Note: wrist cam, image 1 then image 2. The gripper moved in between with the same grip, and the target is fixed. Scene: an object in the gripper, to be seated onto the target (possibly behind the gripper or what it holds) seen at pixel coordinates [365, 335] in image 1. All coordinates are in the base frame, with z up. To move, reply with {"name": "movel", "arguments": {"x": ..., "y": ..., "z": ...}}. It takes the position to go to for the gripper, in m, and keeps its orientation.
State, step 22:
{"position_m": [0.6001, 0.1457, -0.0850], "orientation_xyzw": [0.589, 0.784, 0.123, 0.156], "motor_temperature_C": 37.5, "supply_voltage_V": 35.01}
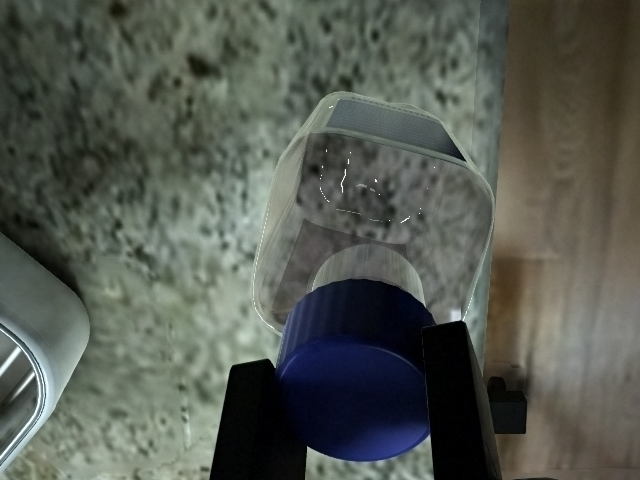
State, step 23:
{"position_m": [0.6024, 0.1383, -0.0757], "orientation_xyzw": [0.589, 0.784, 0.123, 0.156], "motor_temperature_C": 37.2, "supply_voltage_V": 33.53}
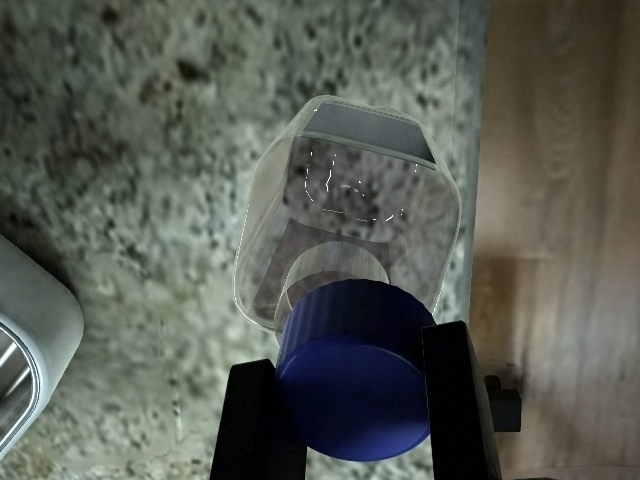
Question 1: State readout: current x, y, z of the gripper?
[0.6024, 0.1383, -0.0757]

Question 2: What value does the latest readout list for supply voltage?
33.53 V

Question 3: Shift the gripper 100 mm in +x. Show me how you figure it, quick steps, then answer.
Now at [0.6024, 0.1383, -0.0757]
Move by [0.1000, 0.0000, 0.0000]
x: 0.6024 + 0.1000 = 0.7024
y: 0.1383 + 0.0000 = 0.1383
z: -0.0757 + 0.0000 = -0.0757
=> {"name": "movel", "arguments": {"x": 0.7024, "y": 0.1383, "z": -0.0757}}

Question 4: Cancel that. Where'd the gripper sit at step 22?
[0.6001, 0.1457, -0.0850]
